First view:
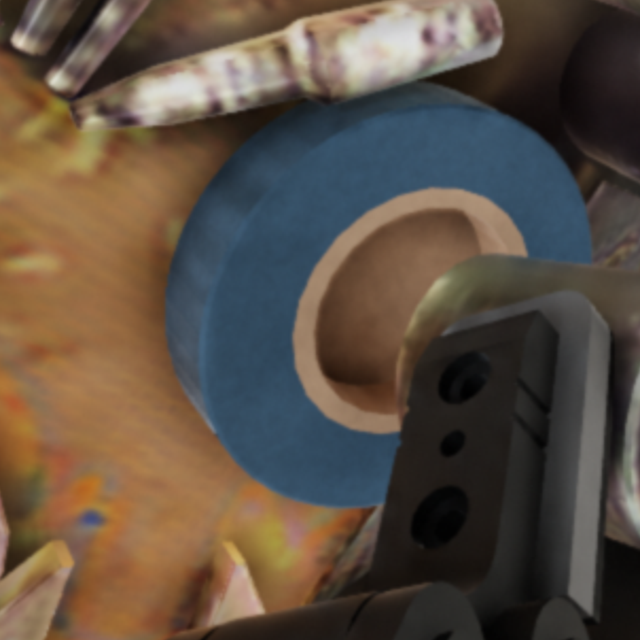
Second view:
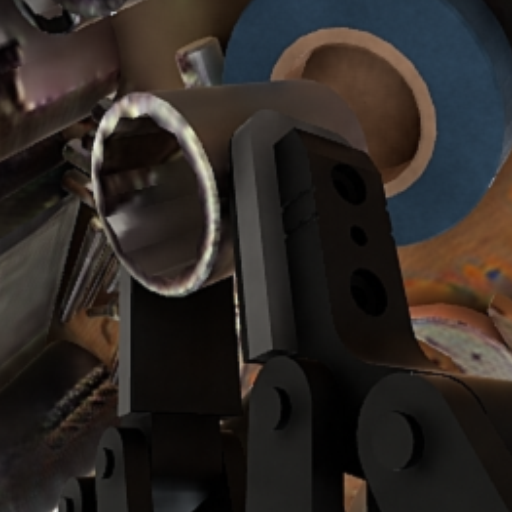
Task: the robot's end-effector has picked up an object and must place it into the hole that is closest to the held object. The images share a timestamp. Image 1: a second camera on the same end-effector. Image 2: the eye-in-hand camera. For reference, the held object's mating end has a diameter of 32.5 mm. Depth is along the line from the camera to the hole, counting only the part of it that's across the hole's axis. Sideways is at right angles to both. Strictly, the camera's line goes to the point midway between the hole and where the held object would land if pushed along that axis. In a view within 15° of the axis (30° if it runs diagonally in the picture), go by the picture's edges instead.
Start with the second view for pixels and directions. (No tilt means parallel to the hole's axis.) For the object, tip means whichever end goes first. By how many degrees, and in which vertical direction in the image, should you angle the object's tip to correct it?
18° up

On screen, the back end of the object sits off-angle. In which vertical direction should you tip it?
Down
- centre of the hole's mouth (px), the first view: [420, 312]
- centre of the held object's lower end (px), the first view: [481, 363]
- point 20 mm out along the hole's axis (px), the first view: [485, 366]
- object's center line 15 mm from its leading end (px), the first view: [558, 382]
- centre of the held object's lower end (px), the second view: [303, 158]
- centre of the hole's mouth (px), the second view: [345, 119]
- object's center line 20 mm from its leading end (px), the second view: [234, 176]
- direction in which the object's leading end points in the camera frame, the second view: [0.71, -0.23, 0.66]
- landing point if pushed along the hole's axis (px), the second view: [344, 121]
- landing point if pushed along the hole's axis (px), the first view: [417, 311]
